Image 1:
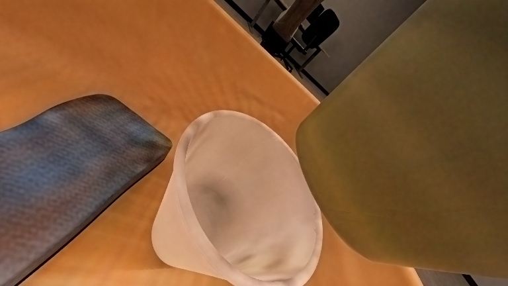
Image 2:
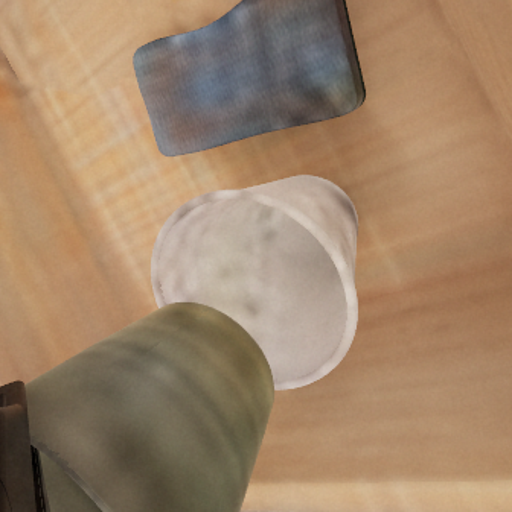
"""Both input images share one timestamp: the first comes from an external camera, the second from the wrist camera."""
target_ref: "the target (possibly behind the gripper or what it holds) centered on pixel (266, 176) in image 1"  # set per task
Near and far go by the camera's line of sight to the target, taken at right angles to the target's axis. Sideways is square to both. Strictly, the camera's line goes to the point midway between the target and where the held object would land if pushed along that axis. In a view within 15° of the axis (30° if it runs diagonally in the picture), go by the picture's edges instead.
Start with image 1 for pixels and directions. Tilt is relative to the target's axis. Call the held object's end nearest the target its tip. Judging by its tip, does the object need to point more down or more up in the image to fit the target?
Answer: down
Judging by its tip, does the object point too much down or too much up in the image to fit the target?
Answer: up
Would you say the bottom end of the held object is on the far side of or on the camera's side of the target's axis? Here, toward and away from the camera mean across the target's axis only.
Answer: Far side
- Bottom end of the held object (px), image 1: (336, 179)
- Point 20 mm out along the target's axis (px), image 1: (296, 156)
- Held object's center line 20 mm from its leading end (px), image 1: (394, 157)
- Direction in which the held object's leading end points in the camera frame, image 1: [-0.64, 0.49, 0.59]
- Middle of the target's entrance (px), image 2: (240, 294)
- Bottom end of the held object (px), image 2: (207, 363)
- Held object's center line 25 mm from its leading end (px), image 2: (172, 405)
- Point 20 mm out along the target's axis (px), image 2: (219, 317)
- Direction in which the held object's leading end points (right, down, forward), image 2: [0.58, -0.33, 0.75]
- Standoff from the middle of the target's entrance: 27.3 mm
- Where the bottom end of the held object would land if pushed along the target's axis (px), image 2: (236, 328)
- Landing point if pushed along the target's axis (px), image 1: (286, 202)
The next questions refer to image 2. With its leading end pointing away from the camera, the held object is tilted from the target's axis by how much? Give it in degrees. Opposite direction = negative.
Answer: -4
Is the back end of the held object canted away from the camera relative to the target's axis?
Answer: Yes
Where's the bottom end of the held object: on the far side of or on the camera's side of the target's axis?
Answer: Far side
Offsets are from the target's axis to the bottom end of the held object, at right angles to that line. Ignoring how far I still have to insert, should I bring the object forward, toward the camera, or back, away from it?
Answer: I should bring it forward.
